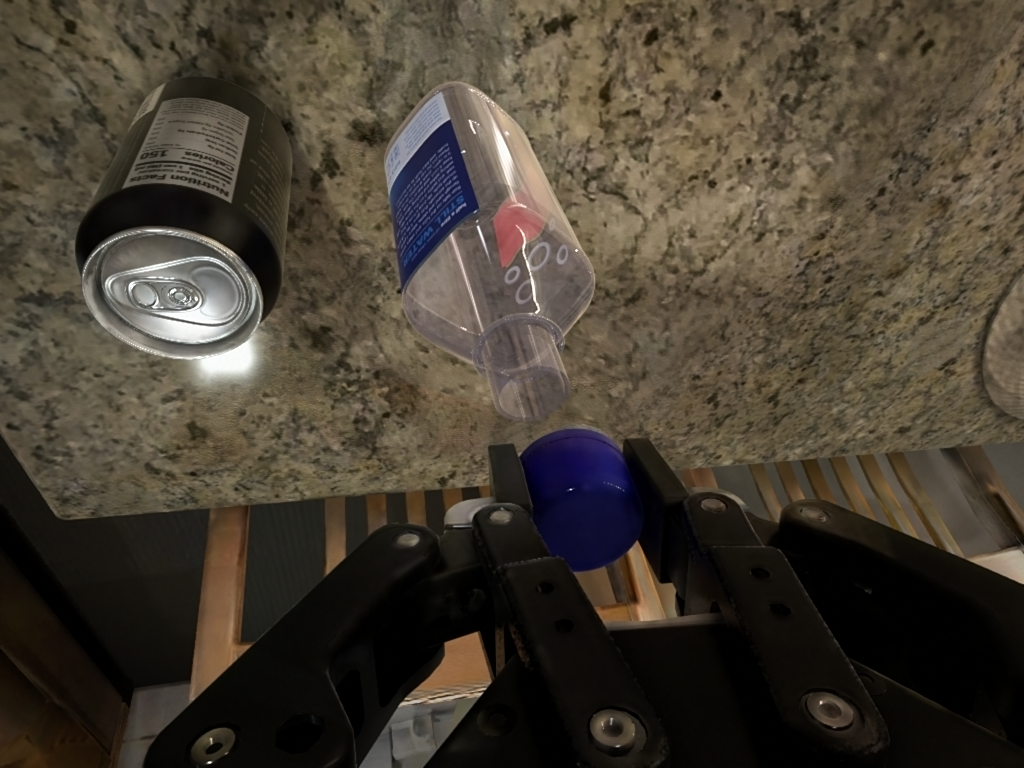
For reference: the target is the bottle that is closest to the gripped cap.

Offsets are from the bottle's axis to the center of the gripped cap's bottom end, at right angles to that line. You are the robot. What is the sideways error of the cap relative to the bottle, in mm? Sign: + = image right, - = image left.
+3.0 mm
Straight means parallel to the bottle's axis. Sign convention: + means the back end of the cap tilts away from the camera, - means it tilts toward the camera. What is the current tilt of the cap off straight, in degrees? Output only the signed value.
-16
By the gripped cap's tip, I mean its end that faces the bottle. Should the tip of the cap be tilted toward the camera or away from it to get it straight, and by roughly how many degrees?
Toward the camera, 16°
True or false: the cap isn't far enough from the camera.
True
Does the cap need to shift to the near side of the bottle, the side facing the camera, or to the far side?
far
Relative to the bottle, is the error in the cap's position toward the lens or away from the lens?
Toward the lens
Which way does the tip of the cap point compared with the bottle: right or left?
Right
